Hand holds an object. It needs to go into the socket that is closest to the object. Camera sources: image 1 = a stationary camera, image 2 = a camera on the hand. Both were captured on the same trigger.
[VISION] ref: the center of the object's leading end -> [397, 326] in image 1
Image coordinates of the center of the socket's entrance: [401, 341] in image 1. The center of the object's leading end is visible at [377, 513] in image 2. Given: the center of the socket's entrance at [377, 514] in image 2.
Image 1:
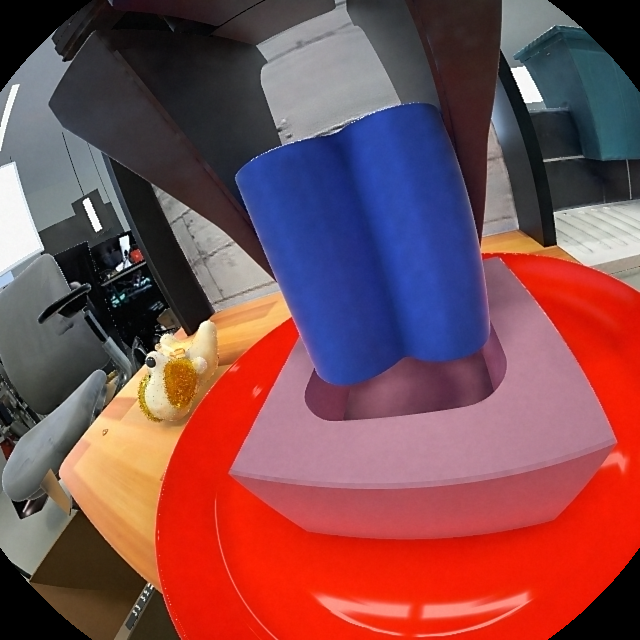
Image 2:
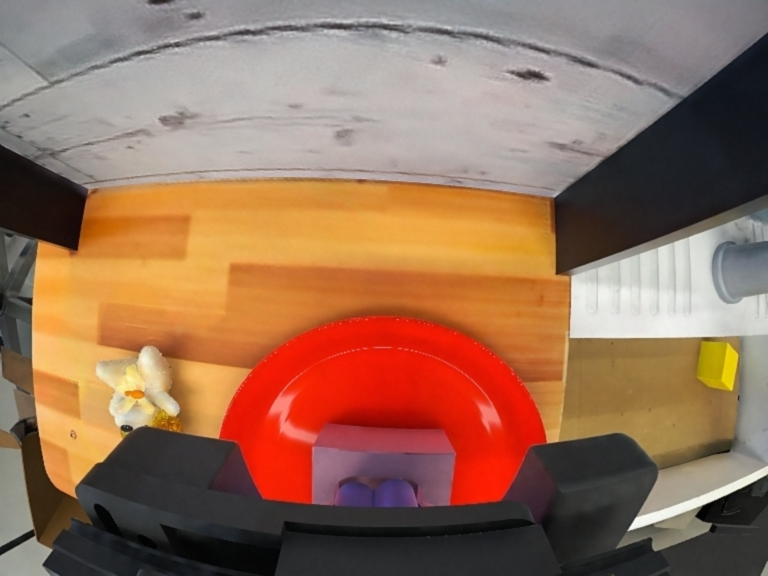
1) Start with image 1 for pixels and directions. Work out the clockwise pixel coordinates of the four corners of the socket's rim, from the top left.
[336, 312], [471, 281], [520, 395], [291, 422]
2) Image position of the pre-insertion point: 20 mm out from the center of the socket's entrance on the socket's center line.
[374, 258]
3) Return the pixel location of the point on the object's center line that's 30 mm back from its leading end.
[356, 192]
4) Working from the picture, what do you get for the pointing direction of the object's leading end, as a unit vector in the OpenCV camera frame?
[0.35, 0.87, 0.35]
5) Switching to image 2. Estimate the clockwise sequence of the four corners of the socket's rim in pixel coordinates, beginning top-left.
[334, 474], [424, 478], [417, 548], [333, 544]
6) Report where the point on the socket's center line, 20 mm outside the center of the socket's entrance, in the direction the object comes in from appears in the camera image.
[376, 537]
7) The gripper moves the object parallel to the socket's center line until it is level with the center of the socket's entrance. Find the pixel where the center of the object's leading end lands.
[377, 510]
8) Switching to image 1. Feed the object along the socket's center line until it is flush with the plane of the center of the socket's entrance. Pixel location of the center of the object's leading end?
[400, 335]
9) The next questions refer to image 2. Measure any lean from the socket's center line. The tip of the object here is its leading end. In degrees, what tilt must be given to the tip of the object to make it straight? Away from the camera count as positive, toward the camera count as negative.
-6°
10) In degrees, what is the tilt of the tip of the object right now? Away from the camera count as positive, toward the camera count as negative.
+6°
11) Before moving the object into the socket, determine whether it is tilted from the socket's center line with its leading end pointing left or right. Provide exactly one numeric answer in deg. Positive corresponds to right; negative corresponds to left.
-1
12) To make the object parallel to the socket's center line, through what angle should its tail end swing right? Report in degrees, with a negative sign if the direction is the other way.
-1
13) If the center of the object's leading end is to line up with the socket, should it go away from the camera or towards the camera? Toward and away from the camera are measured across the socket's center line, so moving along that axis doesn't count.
away
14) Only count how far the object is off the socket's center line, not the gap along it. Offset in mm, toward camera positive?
2.1 mm
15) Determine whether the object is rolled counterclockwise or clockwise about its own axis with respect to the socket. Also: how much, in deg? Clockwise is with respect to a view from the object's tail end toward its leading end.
counterclockwise, 8°
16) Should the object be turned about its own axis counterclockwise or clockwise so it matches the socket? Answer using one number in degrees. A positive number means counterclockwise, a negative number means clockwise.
-8
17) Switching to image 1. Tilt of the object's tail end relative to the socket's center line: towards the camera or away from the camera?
away
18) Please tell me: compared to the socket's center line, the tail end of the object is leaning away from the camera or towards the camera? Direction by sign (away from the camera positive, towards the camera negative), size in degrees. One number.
6
